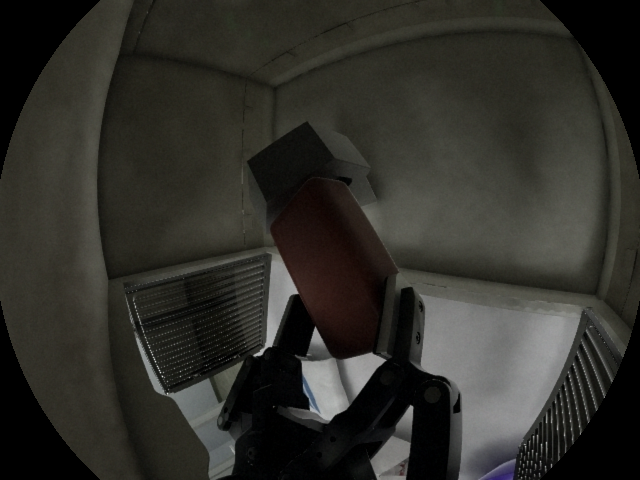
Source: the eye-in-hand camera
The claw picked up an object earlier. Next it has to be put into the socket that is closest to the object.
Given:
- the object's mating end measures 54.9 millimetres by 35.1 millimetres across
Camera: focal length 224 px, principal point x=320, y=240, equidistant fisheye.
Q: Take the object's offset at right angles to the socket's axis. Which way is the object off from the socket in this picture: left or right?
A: left
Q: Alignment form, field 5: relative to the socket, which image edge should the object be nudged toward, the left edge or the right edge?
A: Right edge
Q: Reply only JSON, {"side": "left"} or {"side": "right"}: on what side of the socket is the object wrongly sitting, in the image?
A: {"side": "left"}
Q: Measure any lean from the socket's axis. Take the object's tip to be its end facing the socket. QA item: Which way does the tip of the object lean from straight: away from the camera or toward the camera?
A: The tip leans 3° away from the camera.
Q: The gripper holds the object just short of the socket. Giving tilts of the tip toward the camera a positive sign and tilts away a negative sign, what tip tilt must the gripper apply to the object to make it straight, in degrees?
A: +3°
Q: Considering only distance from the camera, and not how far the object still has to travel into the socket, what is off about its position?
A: It is too close to the camera
